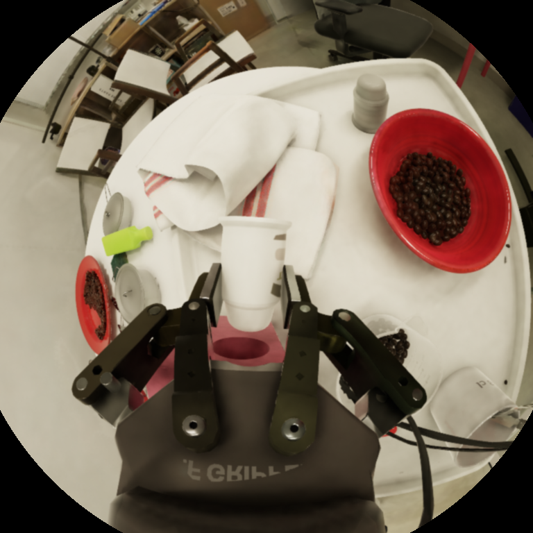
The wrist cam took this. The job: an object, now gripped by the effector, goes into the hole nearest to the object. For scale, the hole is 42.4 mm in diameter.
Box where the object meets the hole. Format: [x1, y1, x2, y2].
[100, 160, 360, 420]
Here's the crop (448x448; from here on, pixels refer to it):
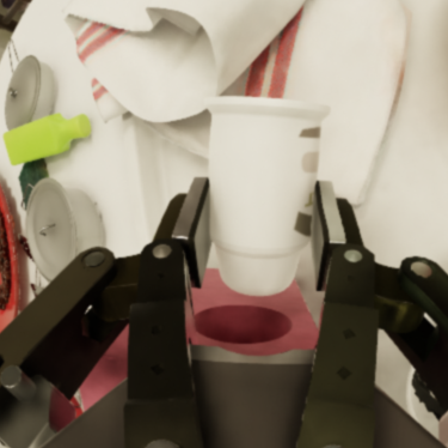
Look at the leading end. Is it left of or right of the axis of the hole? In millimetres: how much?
right, 6 mm
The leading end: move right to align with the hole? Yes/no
no
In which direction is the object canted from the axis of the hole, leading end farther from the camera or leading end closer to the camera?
farther
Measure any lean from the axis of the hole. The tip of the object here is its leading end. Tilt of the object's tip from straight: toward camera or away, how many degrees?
Away, 8°
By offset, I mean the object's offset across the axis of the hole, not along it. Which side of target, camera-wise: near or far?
Near.
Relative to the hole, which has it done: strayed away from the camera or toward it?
toward
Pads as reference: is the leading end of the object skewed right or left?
left
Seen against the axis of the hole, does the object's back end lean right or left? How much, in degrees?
right, 1°
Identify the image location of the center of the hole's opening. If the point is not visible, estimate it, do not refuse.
[241, 322]
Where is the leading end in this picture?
[256, 285]
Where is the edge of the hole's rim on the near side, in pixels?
[240, 343]
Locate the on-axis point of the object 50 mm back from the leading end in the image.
[263, 159]
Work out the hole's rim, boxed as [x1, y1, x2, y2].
[191, 305, 291, 343]
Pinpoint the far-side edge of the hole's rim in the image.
[242, 305]
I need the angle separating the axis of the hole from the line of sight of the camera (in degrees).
67°
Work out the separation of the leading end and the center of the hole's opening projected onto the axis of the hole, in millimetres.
18 mm
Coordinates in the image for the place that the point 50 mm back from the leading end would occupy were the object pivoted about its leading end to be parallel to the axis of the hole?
[261, 159]
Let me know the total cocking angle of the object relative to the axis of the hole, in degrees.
8°
